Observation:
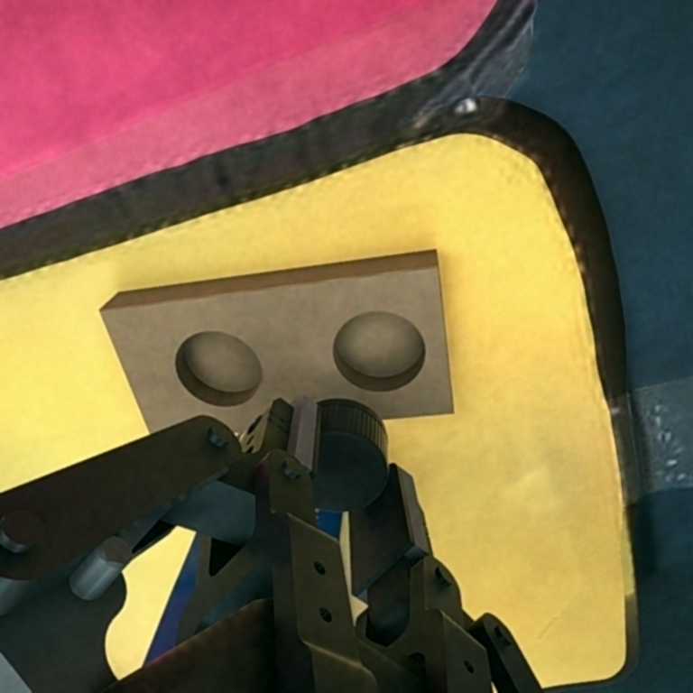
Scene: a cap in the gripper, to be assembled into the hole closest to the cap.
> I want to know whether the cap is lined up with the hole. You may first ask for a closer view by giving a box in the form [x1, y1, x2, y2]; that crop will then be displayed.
[240, 250, 480, 490]
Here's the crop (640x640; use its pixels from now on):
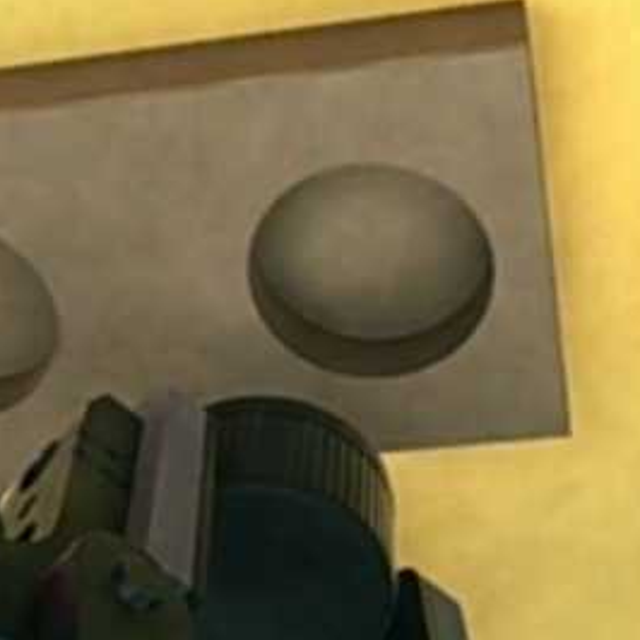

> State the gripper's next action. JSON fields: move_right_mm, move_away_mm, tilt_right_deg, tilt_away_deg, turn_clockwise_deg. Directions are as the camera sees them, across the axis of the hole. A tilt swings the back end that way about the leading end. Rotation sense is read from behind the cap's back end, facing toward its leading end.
{"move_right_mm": 9.2, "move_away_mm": -13.9, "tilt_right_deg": -2, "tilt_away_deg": 3, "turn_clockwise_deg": 0}

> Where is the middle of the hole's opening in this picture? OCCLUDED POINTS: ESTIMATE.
(369, 274)

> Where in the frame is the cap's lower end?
(265, 504)

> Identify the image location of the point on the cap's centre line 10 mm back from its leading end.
(260, 557)

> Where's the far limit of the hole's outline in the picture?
(355, 377)

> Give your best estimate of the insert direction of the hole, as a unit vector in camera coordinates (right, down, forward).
[0.09, -0.48, 0.87]

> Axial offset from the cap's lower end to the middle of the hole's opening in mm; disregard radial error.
33 mm

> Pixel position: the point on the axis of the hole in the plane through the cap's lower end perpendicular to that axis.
(357, 416)

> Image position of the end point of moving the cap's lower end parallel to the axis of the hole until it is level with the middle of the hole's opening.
(290, 355)
